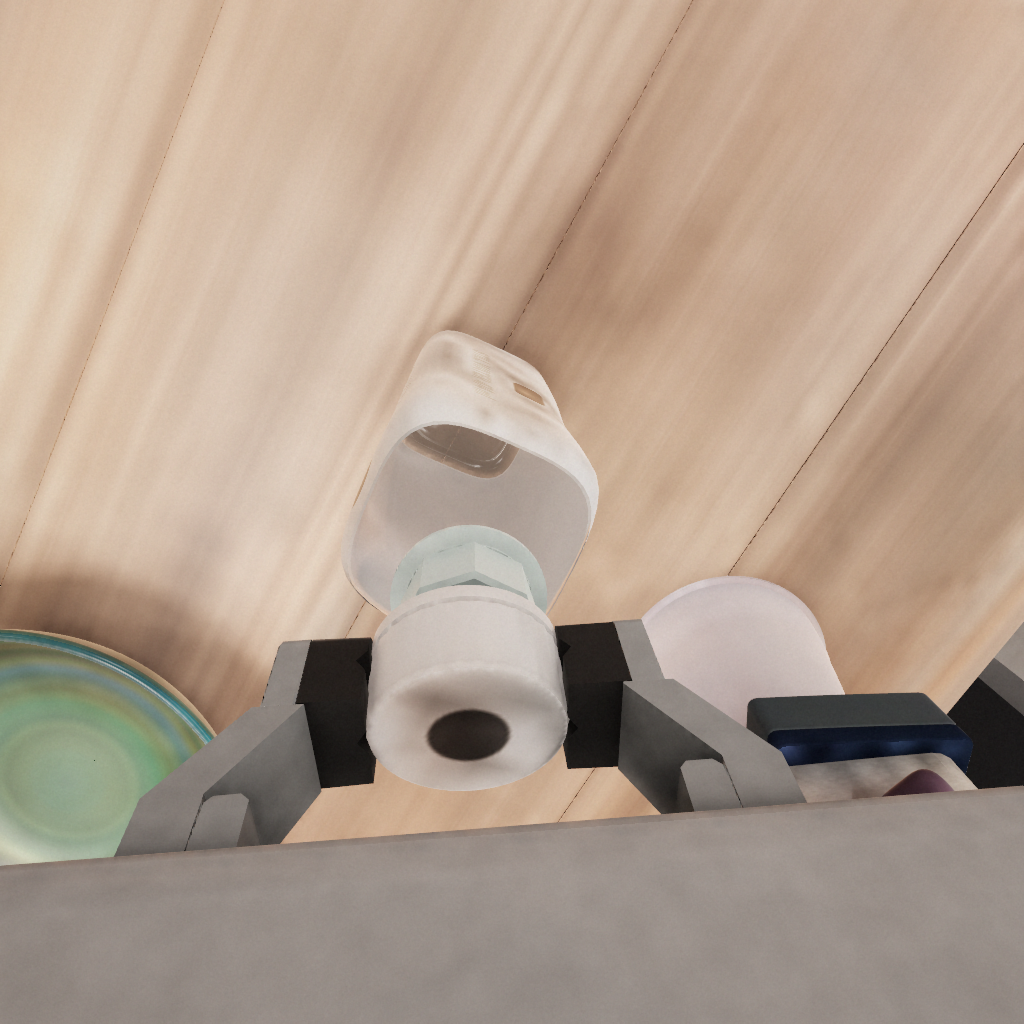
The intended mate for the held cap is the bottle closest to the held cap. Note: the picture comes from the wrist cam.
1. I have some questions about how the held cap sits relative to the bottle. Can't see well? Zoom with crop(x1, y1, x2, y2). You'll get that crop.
crop(360, 510, 640, 790)
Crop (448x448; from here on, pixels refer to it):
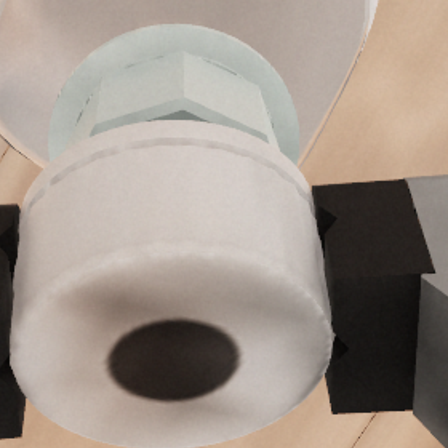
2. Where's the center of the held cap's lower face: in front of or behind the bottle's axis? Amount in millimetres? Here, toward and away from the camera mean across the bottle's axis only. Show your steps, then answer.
Leading end at (168, 225), bottle at (174, 205)
Gap along the axis ≈ 5.1 mm
Pushed straight on, it lands at (168, 202)
Its miss has a component of 3.0 px toward the viewer
Scale that way ≈ 8.01 px/mm
Offset = 3.0 / 8.01 = 0.4 mm
So: 0.4 mm in front
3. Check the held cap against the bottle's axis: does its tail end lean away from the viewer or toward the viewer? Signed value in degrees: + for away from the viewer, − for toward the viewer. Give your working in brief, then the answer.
Leading end at (168, 225)
10 mm back along its center line: (171, 299)
If it were straight, that would be at (168, 275)
The difference has a component of 27.4 px away from the viewer
At about 8.68 px/mm, that's 27.4 / 8.68 = 3.2 mm
Its tail end leans asin(3.2 / 10) = 19° that way, so its leading end points toward the viewer
So: 19
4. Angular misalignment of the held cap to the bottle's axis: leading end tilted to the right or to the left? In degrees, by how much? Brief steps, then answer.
Leading end at (168, 225)
10 mm back along its center line: (171, 299)
If it were straight, that would be at (168, 275)
The difference has a component of 3.5 px to the right
At about 10.01 px/mm, that's 3.5 / 10.01 = 0.3 mm
Its tail end leans asin(0.3 / 10) = 2° that way, so its leading end points to the left
So: 2° left
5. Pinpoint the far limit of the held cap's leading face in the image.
(166, 319)
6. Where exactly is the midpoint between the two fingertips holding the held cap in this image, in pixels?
(169, 233)
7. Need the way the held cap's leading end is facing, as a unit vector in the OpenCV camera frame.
[-0.08, -0.61, 0.79]
